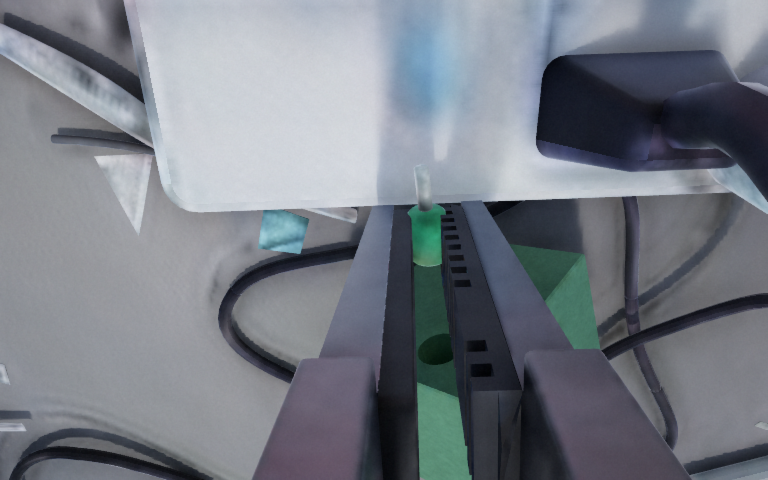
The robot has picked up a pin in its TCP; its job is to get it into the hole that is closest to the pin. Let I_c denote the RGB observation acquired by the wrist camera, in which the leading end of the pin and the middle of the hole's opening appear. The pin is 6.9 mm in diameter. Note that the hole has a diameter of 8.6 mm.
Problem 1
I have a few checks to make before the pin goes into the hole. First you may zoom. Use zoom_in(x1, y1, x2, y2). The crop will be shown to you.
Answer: zoom_in(300, 120, 650, 470)
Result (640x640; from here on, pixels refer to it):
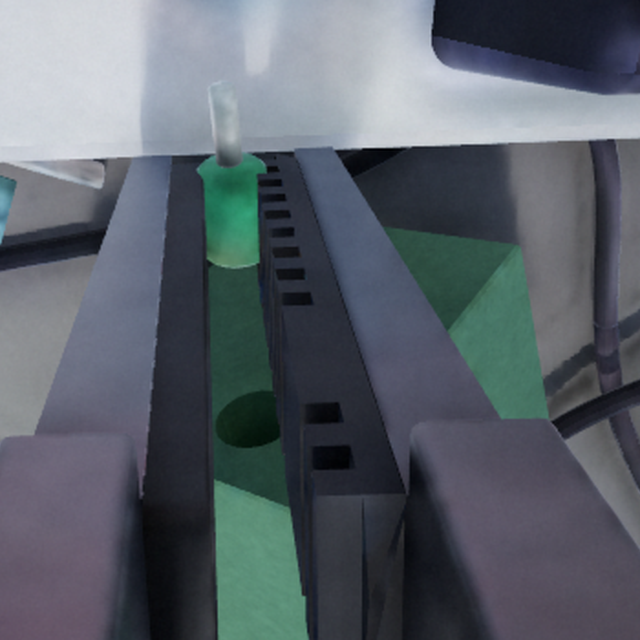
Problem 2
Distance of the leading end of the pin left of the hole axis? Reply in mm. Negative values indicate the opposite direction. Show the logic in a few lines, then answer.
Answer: Leading end at (238, 252), hole at (255, 418)
Gap along the axis ≈ 19.3 mm
Pushed straight in, it lands at (288, 410)
Its miss has a component of 33.3 px right
Scale that way ≈ 9.83 px/mm
Offset = 33.3 / 9.83 = 3.4 mm
So: -3.4
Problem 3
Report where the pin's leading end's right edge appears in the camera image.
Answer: (275, 246)
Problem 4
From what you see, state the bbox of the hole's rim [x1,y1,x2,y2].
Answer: [215, 390, 297, 448]
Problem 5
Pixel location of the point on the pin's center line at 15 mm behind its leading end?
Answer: (223, 102)
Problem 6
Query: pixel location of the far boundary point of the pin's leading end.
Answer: (232, 235)
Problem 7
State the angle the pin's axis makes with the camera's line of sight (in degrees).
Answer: 61°
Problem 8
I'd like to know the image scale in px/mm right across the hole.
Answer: 9.8
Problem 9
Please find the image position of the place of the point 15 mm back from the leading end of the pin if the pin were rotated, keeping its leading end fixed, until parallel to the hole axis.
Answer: (194, 108)
